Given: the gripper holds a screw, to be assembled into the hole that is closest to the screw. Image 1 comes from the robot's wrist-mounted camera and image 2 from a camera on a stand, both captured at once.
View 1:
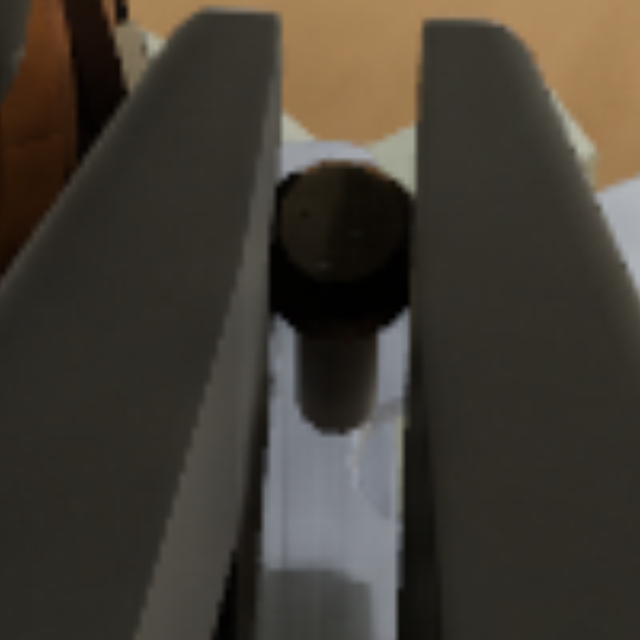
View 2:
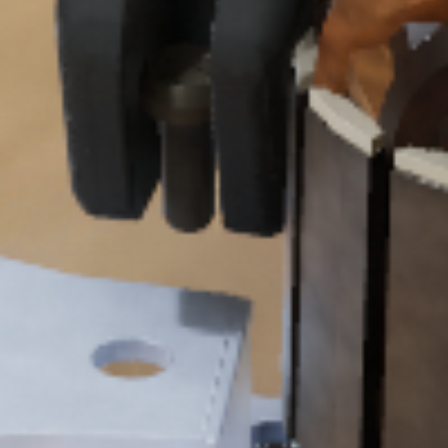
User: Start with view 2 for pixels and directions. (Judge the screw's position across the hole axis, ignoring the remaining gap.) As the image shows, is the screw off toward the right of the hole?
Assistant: Yes

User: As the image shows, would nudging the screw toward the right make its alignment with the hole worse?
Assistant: Yes

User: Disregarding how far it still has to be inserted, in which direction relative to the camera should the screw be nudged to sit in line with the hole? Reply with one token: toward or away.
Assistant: toward

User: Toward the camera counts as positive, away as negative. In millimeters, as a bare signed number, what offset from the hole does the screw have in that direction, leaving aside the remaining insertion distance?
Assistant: -1.1

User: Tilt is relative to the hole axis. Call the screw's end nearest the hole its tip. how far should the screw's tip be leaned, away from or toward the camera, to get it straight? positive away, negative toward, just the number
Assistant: -5°

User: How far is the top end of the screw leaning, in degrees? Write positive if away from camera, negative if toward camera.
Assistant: -5°
